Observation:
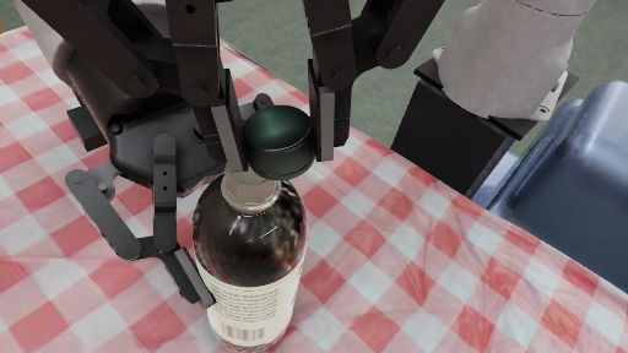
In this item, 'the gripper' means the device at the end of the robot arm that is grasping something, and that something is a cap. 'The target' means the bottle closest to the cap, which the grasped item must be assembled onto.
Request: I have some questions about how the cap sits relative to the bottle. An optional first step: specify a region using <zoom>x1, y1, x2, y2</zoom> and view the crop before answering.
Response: <zoom>180, 60, 350, 230</zoom>
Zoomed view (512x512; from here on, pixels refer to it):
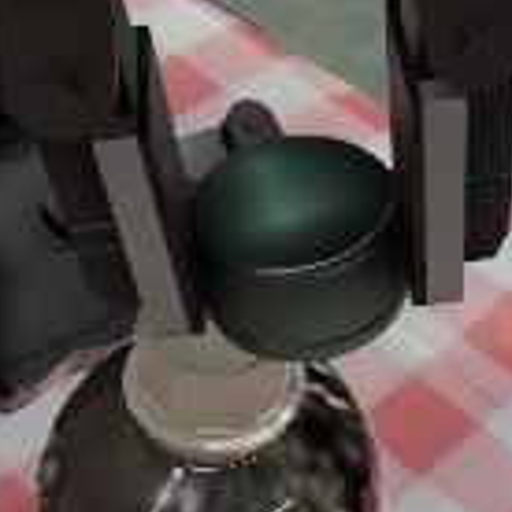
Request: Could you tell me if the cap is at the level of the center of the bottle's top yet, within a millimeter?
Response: No
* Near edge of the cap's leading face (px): (304, 364)
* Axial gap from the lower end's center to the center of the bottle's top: 8 mm
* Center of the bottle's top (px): (216, 315)
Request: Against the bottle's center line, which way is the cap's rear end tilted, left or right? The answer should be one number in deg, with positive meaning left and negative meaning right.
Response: 10
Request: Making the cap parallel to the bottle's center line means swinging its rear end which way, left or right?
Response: Right
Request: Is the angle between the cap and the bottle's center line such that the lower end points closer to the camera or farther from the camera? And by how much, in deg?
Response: Closer, 2°
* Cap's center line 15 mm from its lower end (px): (295, 211)
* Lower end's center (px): (306, 286)
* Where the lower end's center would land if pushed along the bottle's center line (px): (303, 322)
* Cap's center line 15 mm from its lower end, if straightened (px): (314, 213)
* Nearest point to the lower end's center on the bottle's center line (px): (217, 279)
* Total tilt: 10°
